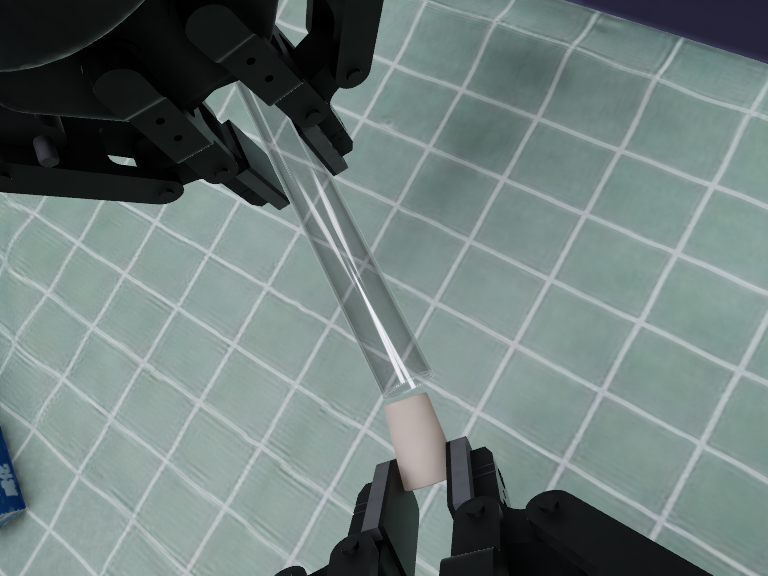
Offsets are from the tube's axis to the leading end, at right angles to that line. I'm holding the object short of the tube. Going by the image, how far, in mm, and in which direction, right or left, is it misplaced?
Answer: 3.1 mm, left
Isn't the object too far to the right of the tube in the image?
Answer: No
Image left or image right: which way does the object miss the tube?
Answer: Image left
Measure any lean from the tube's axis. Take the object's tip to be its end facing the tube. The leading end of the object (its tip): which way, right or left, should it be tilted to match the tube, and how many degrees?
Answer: Left, 8°
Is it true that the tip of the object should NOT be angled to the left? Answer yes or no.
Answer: no
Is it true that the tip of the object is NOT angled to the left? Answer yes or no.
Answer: yes
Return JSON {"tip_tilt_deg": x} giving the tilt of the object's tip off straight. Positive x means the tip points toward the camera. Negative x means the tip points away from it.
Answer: {"tip_tilt_deg": 7}
